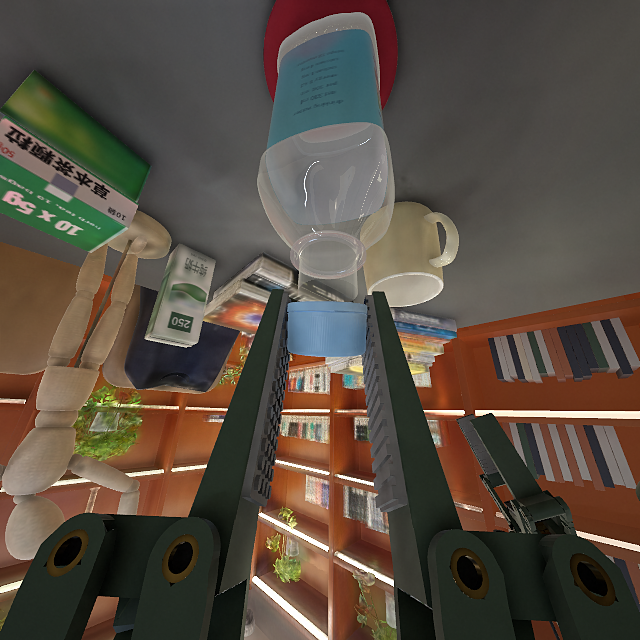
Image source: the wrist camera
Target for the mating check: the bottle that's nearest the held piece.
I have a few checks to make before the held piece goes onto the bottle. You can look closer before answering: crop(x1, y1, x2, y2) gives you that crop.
crop(250, 170, 430, 350)
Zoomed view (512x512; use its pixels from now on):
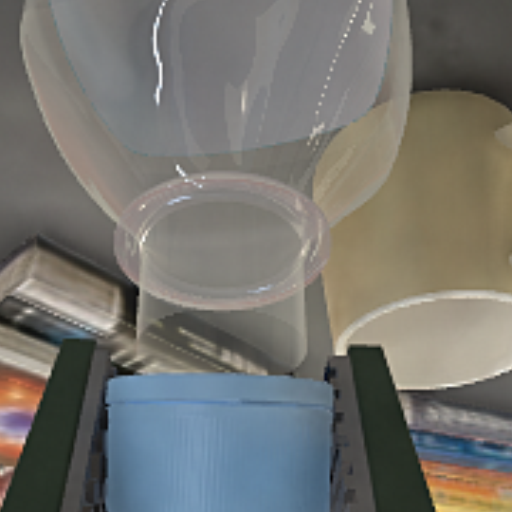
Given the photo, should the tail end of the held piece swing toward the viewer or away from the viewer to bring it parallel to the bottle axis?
Toward
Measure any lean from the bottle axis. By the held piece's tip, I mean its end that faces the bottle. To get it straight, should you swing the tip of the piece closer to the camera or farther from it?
farther
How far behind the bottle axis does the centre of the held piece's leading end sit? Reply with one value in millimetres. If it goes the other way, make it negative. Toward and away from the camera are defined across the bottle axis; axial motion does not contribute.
-2.1
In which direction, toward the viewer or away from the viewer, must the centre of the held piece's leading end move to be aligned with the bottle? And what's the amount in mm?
Away, 2.1 mm
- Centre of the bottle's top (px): (221, 255)
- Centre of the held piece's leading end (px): (220, 384)
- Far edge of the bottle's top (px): (221, 312)
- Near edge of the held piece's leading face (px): (219, 372)
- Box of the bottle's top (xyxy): [114, 179, 330, 312]
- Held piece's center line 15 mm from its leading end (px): (217, 491)
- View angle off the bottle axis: 54 deg
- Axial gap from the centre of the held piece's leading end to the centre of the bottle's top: 23.2 mm
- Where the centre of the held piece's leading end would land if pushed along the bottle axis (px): (221, 246)
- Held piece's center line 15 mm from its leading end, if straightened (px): (218, 486)
